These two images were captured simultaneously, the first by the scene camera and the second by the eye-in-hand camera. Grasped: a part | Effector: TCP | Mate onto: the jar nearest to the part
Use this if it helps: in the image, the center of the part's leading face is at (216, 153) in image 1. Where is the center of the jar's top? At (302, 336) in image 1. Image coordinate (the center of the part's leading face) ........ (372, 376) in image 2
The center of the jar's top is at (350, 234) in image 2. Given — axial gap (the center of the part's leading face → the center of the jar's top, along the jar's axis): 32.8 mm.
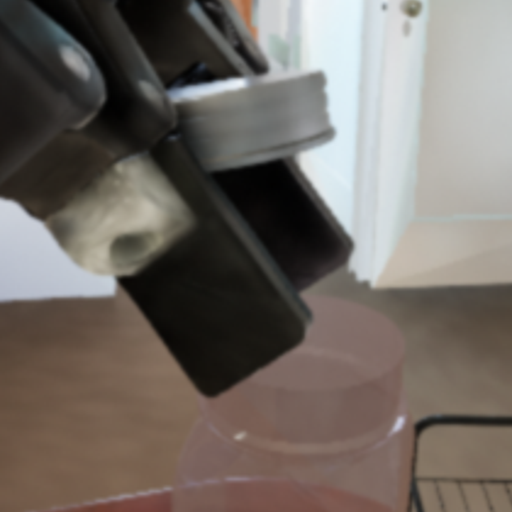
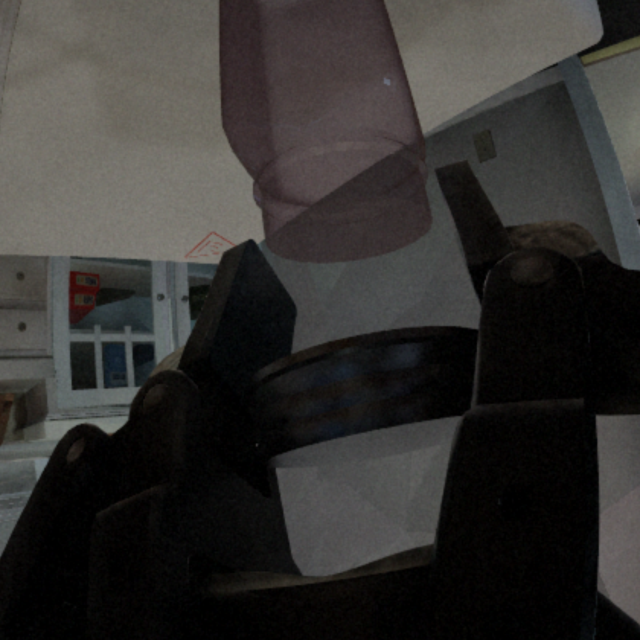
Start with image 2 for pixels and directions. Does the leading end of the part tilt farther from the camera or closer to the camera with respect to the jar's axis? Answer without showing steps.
Farther

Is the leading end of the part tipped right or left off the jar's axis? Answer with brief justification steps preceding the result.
Leading end at (372, 376)
10 mm back along its center line: (383, 434)
If it were straight, that would be at (381, 435)
The difference has a component of 2.7 px right
At about 6.05 px/mm, that's 2.7 / 6.05 = 0.4 mm
Its back end leans asin(0.4 / 10) = 2° that way, so its leading end points left
Final answer: Left

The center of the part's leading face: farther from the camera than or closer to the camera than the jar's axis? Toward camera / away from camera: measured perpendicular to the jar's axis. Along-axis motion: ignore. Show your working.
Image 2: leading end at (372, 376), jar at (350, 234)
Image 1: leading end at (216, 153), jar at (302, 336)
Let g be the gap along the axis, d the offset away from image 2's camera, and s the offset to the right in image 2
s ≈ 0.5 mm
In image 2 it looks 23.8 mm out along the axis: 0.93 g + 0.36 d = 23.8
In image 1 it looks -16.4 mm across the axis (right is positive): 0.89 d + 0.46 s = -16.4
Solving: g = 32.8 mm, d = -18.7 mm
Final answer: Closer
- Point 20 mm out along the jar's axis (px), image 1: (304, 236)
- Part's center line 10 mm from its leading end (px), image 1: (207, 98)
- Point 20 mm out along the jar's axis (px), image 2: (362, 323)
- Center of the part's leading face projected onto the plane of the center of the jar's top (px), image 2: (347, 198)
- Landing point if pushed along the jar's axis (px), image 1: (220, 312)

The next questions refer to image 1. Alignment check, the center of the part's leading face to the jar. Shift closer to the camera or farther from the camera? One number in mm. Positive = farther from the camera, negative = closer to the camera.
-10.0

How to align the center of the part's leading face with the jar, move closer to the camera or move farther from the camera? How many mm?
Closer, 10.0 mm

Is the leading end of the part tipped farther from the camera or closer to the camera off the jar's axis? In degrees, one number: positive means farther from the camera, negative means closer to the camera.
-8

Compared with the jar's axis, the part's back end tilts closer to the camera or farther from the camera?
Farther
